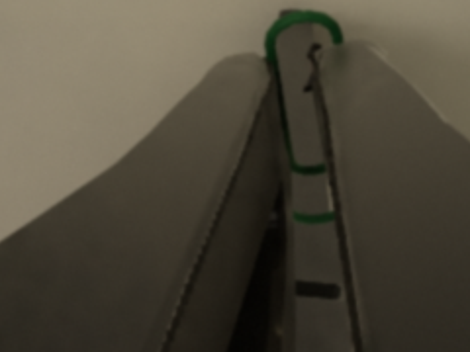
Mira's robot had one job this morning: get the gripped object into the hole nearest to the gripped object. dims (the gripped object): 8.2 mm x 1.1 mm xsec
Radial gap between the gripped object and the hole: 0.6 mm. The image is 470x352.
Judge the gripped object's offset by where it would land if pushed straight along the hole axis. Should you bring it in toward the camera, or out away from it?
Out away from it
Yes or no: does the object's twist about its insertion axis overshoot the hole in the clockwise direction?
No
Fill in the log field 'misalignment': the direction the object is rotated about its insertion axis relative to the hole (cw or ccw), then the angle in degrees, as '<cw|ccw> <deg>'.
ccw 8
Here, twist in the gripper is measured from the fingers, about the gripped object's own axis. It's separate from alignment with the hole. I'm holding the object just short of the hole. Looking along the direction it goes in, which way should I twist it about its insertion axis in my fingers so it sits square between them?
Clockwise
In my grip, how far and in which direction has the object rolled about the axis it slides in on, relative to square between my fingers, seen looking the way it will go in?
6° counterclockwise
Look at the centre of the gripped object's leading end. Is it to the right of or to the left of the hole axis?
right
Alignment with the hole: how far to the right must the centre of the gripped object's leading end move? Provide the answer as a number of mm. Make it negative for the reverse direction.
-0.9
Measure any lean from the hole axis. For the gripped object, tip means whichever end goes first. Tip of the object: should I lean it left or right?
Left.
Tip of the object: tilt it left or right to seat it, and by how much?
Left by 12°
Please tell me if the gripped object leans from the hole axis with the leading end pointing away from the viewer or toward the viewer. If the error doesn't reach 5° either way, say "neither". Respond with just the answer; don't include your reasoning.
away
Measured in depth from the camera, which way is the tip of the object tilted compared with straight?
Away from the camera
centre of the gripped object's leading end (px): [322, 221]
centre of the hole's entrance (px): [299, 288]
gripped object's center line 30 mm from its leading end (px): [294, 24]
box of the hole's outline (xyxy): [257, 276, 341, 300]
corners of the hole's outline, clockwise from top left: [258, 276], [340, 284], [341, 300], [257, 292]
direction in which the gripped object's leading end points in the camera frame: [0.11, 0.71, 0.69]
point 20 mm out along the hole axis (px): [327, 158]
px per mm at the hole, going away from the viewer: 7.0
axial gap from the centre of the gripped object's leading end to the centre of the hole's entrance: 12.7 mm
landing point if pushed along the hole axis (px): [305, 301]
